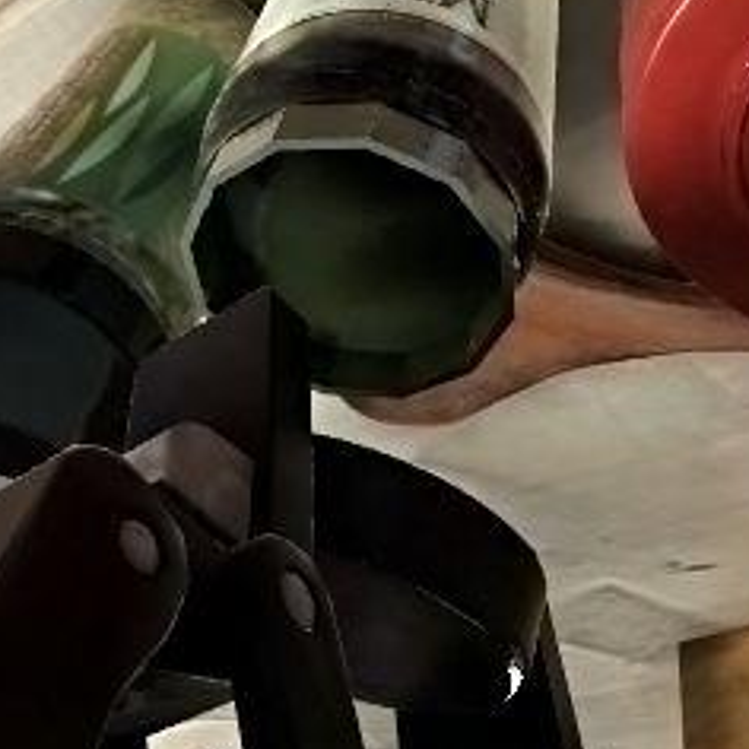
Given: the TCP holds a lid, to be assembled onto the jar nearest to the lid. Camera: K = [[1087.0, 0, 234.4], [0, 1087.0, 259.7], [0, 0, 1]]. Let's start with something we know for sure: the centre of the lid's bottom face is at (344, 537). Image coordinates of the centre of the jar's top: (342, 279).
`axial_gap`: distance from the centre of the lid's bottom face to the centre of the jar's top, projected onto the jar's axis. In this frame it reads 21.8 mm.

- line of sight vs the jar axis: 41°
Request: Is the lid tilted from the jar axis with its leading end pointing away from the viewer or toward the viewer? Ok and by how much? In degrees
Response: toward, 12°
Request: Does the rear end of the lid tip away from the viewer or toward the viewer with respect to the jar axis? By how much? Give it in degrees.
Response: away, 12°
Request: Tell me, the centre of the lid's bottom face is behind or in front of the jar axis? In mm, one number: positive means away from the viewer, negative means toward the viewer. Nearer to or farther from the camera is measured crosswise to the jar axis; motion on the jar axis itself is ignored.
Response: +22
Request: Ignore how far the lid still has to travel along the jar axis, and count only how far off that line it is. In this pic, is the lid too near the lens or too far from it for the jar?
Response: Too far
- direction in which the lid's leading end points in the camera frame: [0.34, -0.74, 0.57]
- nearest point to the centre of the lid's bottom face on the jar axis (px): (308, 403)
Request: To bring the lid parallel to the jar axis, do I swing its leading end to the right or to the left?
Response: left
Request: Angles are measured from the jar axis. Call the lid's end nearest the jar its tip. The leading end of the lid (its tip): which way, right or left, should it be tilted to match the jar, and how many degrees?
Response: Left, 5°
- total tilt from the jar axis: 13°
